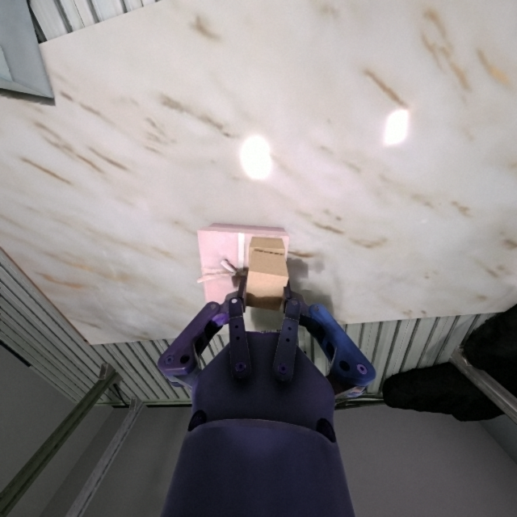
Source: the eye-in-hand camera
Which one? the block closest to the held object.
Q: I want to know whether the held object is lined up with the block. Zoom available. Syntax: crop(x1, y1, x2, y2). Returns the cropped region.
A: crop(200, 220, 300, 320)
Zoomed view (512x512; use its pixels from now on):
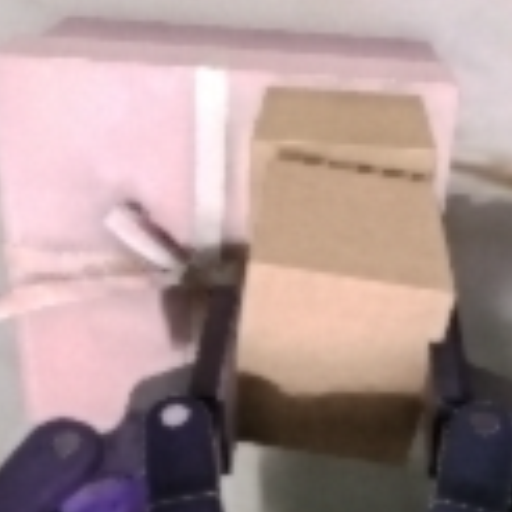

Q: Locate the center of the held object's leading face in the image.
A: (336, 250)

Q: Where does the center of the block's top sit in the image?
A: (337, 236)

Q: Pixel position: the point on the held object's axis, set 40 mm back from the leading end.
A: (332, 347)

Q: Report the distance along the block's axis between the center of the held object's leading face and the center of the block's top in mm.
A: 6.5 mm

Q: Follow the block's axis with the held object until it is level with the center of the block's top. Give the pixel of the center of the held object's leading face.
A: (336, 238)

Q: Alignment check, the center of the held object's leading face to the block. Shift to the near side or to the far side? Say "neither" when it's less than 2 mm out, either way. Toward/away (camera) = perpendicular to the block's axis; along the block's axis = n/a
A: neither

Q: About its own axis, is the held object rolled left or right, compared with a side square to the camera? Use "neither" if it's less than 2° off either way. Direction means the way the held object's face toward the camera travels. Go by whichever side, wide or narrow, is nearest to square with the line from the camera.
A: Right

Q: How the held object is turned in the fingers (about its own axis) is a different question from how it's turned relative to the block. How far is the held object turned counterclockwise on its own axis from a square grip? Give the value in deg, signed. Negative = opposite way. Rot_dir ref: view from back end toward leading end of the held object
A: -10

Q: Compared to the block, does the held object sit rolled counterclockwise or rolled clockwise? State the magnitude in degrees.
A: Clockwise, 6°

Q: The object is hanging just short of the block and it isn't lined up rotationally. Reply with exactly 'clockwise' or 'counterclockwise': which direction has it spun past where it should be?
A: clockwise
